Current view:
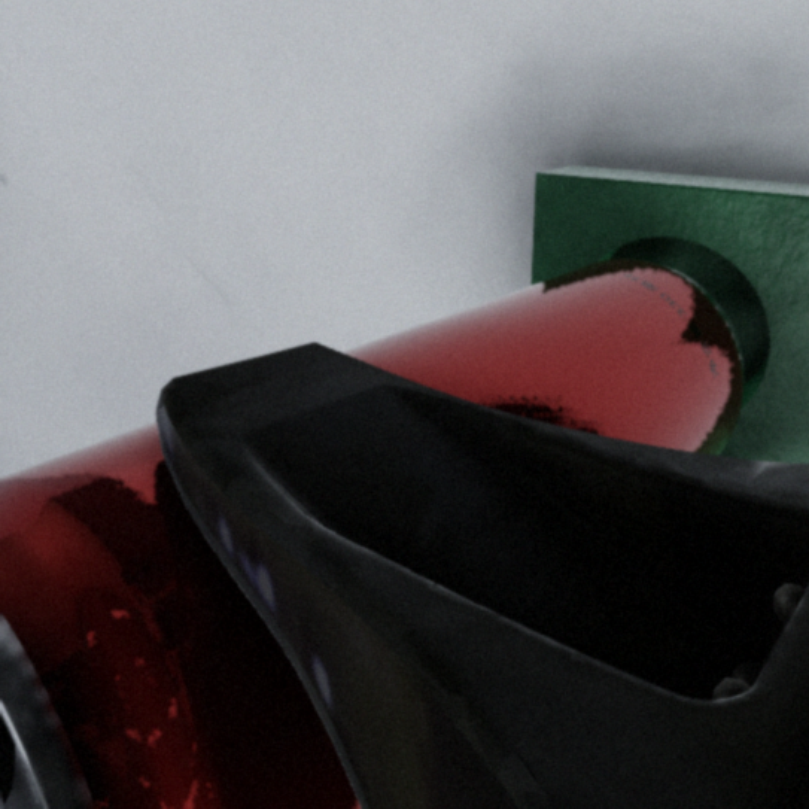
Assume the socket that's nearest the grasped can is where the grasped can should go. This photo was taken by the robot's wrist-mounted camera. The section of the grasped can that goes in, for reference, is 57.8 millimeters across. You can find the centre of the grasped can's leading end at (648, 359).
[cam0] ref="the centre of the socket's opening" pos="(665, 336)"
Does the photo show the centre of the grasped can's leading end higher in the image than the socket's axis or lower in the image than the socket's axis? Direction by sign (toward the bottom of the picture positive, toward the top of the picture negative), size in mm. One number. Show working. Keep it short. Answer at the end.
Leading end at (648, 359), socket at (665, 336)
Gap along the axis ≈ 20.6 mm
Pushed straight in, it lands at (665, 337)
Its miss has a component of 0.4 px toward the bottom of the picture
Scale that way ≈ 3.31 px/mm
Offset = 0.4 / 3.31 = 0.1 mm
So: 0.1
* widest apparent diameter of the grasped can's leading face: 204 px
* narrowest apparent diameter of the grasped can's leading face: 170 px
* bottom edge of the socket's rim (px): (663, 432)
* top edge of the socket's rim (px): (667, 236)
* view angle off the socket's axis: 21°
